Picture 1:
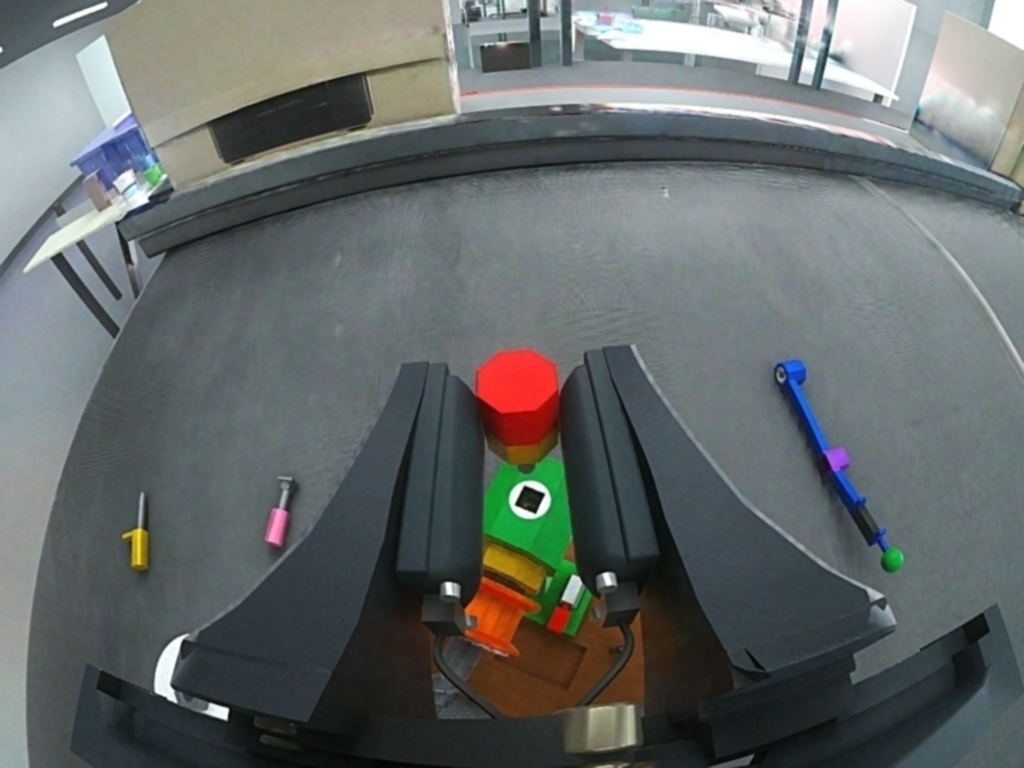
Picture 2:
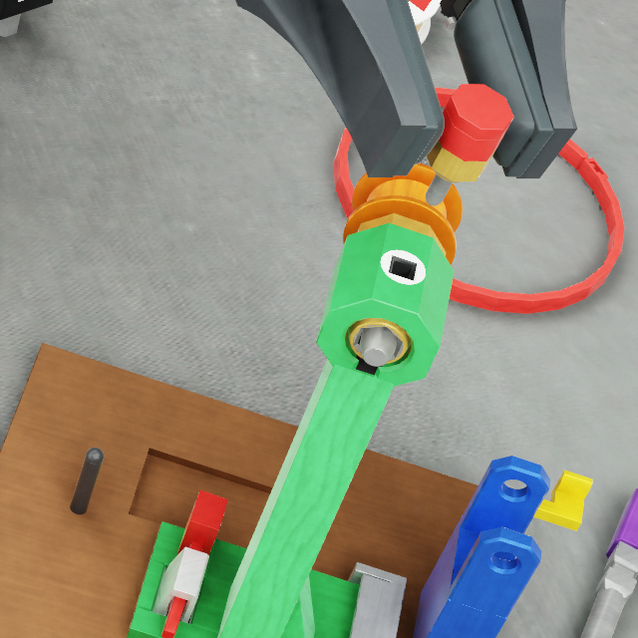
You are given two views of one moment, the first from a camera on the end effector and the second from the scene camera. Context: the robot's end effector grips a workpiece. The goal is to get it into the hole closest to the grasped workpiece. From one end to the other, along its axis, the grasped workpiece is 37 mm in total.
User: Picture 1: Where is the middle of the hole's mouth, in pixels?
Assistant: (529, 499)
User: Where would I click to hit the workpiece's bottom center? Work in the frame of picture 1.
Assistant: (526, 468)
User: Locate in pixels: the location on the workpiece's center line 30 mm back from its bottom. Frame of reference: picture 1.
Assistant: (518, 400)
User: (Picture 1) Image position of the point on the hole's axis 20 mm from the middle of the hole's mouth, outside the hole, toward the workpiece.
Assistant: (528, 473)
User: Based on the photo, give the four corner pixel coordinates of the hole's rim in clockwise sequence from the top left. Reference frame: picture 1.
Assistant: (524, 486), (543, 494), (535, 512), (515, 504)
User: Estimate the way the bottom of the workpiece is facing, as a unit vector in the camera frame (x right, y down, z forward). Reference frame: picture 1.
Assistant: [0.08, 0.63, 0.77]
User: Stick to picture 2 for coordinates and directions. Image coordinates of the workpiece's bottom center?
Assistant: (431, 201)
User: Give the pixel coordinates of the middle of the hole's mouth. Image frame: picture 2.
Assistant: (403, 267)
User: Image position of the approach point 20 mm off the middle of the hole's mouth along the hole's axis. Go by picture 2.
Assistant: (425, 216)
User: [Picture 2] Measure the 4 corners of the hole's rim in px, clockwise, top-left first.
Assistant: (393, 255), (416, 263), (412, 279), (389, 271)
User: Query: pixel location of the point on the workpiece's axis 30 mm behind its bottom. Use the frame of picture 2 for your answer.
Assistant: (472, 125)
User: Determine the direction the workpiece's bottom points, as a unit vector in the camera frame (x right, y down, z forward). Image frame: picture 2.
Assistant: [-0.31, 0.61, 0.72]
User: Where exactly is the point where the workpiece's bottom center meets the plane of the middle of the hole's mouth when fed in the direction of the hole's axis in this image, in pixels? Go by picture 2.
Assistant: (403, 265)
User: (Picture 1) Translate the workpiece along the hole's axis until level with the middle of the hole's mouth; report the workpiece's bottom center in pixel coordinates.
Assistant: (529, 501)
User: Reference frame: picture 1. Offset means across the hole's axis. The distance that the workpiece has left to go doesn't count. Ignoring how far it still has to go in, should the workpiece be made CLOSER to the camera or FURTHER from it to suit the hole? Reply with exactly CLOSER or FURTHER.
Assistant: FURTHER
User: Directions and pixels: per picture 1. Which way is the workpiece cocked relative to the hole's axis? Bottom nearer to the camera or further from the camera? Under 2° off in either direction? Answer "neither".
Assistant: nearer
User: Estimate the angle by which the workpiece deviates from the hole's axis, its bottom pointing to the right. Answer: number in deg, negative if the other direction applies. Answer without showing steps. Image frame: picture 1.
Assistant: 1.0
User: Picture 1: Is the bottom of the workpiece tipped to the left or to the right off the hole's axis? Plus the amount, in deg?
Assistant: right, 1.0°
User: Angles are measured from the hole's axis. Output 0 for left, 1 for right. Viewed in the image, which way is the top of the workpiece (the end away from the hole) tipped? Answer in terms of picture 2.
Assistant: 1
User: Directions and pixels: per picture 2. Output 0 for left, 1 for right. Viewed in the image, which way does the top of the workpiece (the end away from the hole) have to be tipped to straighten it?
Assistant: 0
